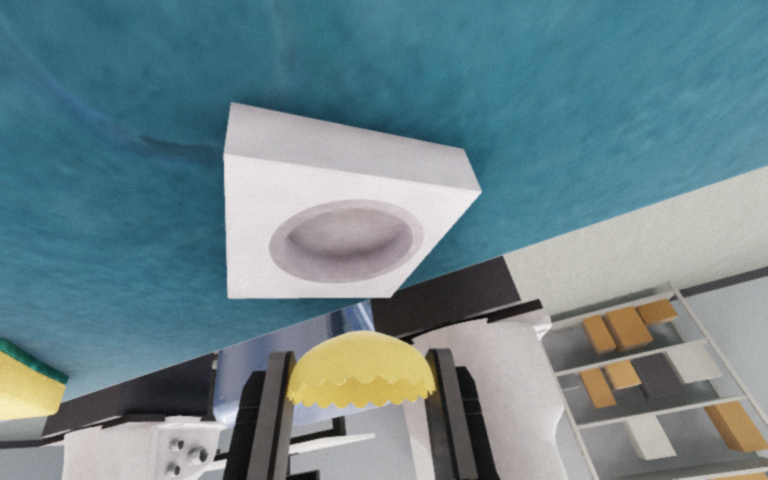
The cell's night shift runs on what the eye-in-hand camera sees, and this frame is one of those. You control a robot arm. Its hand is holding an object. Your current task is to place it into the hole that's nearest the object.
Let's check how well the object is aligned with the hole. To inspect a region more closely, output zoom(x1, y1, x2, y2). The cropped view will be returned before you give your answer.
zoom(180, 150, 500, 470)
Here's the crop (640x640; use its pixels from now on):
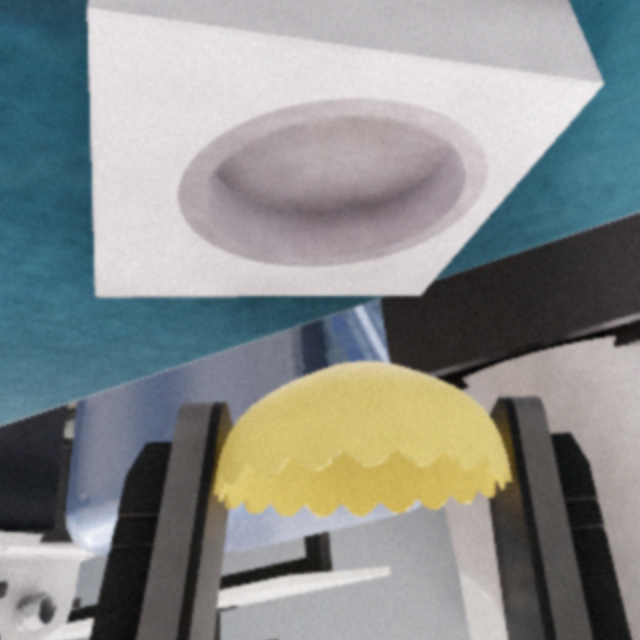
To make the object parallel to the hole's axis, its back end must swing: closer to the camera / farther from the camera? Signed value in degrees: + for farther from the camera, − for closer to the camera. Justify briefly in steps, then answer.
If it were straight, the object would be seen about 74° from end-on
It's seen about 72° from end-on
Its back end leans 74 - 72 = 2° closer to the camera, so its leading end points farther from the camera
Answer: 2
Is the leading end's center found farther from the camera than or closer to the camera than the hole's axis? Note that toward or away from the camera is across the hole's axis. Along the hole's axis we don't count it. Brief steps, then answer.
Leading end at (361, 375), hole at (339, 198)
Gap along the axis ≈ 30.5 mm
Pushed straight in, it lands at (343, 229)
Its miss has a component of 31.1 px farther from the camera
Scale that way ≈ 2.54 px/mm
Offset = 31.1 / 2.54 = 12.2 mm
Answer: Farther
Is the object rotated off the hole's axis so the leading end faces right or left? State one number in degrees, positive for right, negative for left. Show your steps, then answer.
Leading end at (361, 375)
20 mm back along its center line: (364, 496)
If it were straight, that would be at (376, 495)
The difference has a component of 12.2 px left
At about 6.13 px/mm, that's 12.2 / 6.13 = 2.0 mm
Its back end leans asin(2.0 / 20) = 6° that way, so its leading end points right
Answer: 6
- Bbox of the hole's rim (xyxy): [204, 116, 465, 257]
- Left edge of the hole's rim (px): (206, 215)
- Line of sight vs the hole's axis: 58°
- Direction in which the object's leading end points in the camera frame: [-0.06, -0.83, 0.56]
